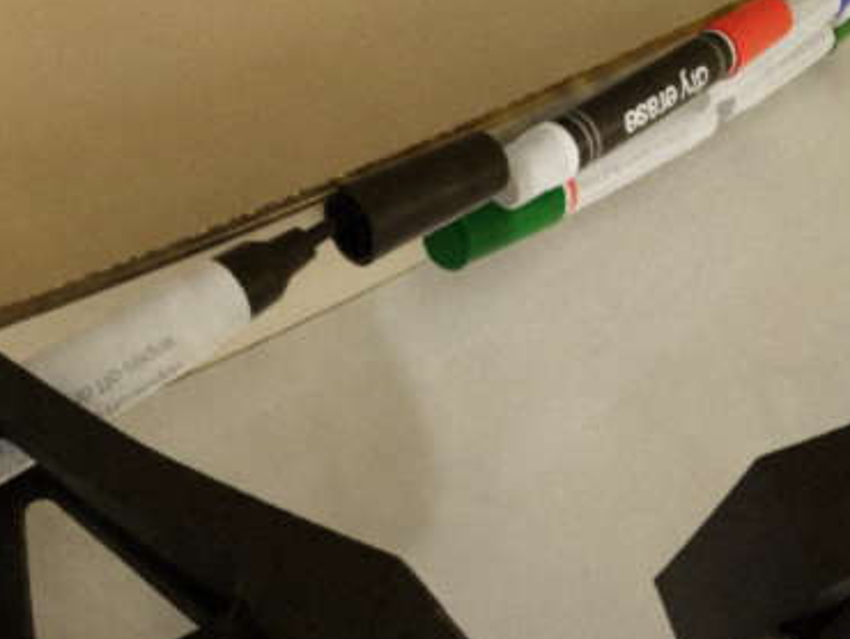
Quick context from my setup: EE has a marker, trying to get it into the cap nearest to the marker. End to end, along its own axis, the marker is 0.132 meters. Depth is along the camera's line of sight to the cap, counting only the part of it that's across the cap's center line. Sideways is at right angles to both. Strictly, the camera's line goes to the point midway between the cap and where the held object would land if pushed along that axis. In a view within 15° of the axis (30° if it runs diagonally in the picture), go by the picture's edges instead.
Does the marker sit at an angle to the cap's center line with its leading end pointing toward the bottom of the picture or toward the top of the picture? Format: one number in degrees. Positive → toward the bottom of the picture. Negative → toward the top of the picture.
-8
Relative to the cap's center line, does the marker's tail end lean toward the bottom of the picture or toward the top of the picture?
down
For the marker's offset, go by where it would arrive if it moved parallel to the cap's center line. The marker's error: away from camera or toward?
Toward the camera.
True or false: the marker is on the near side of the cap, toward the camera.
True
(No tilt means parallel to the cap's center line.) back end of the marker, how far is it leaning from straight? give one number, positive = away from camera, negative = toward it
-2°
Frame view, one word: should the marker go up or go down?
down
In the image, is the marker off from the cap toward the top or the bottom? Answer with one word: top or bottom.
top
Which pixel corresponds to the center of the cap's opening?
(349, 225)
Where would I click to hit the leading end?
(333, 224)
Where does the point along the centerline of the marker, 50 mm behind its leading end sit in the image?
(120, 357)
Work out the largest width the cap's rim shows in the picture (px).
71 px
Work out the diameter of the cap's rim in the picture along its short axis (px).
37 px
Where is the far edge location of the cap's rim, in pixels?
(333, 232)
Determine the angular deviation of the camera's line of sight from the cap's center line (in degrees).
59 degrees
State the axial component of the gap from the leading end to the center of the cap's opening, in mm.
4.9 mm
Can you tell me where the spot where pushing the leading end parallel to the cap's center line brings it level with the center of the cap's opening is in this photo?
(353, 215)
